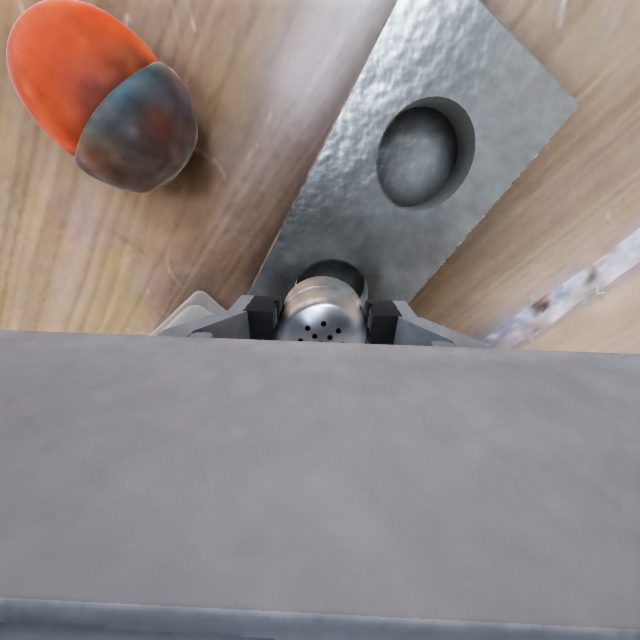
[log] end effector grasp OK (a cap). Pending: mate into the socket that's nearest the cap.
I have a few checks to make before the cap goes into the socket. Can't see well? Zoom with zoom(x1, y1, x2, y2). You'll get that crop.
zoom(250, 240, 430, 420)
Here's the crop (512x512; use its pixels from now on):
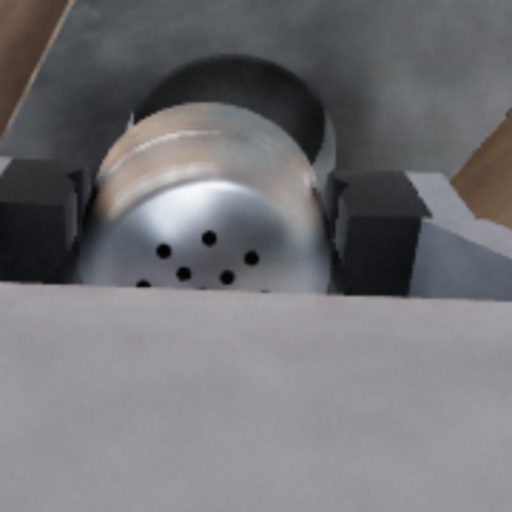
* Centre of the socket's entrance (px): (229, 158)
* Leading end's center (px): (205, 213)
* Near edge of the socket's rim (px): (232, 54)
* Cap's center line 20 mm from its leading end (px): (204, 284)
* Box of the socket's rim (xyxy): [124, 54, 335, 249]
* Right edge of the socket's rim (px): (335, 160)
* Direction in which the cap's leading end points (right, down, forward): [0.02, -0.43, 0.90]
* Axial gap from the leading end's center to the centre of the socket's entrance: 14.1 mm
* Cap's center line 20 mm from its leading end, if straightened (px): (202, 293)
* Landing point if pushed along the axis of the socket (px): (207, 172)
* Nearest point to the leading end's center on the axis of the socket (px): (229, 199)

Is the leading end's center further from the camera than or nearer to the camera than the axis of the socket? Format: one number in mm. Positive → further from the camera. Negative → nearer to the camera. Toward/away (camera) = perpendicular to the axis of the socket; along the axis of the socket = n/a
2.4

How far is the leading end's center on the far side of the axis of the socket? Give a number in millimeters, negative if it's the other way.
2.4

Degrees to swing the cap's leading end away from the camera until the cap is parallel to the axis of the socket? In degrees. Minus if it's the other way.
-4

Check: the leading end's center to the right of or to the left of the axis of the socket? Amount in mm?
Left, 3.4 mm

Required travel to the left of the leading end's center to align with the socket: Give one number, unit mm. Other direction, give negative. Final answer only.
-3.4
